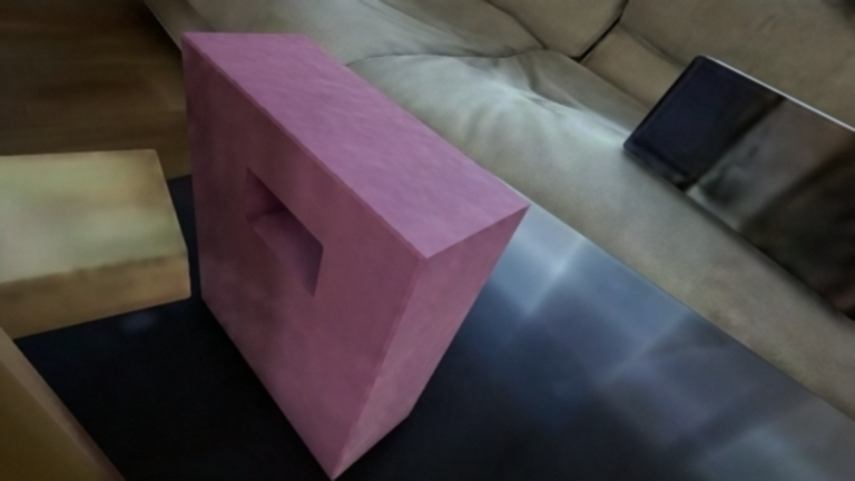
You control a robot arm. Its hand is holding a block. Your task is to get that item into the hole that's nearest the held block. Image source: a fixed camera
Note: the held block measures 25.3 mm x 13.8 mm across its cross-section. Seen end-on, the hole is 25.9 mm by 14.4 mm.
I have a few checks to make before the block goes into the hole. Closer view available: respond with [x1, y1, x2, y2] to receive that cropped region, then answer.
[0, 1, 480, 481]
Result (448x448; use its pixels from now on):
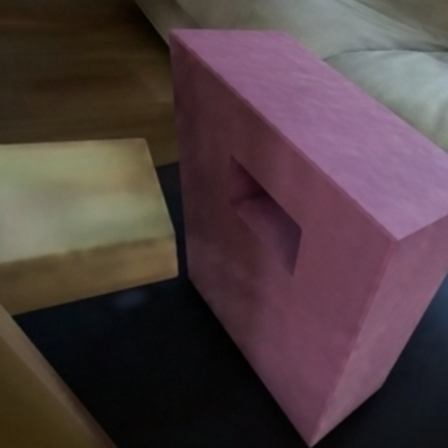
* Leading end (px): [161, 206]
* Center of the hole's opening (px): [261, 215]
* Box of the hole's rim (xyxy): [229, 153, 302, 277]
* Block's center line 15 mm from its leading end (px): [62, 220]
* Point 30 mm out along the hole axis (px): [90, 272]
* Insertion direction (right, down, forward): [0.67, -0.32, 0.67]
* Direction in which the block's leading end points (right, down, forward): [0.79, -0.18, 0.58]
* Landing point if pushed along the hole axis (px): [235, 186]
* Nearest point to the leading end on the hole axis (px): [187, 240]

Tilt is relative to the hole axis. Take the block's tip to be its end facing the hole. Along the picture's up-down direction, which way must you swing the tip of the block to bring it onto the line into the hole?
Upward

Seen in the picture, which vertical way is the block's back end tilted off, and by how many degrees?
Up, 9°

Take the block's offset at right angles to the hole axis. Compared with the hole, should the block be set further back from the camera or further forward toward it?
Further forward

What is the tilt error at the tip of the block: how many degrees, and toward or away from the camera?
9° toward the camera

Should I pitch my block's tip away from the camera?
Yes.

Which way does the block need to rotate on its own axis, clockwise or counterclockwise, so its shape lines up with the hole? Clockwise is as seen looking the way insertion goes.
Counterclockwise
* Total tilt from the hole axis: 12°
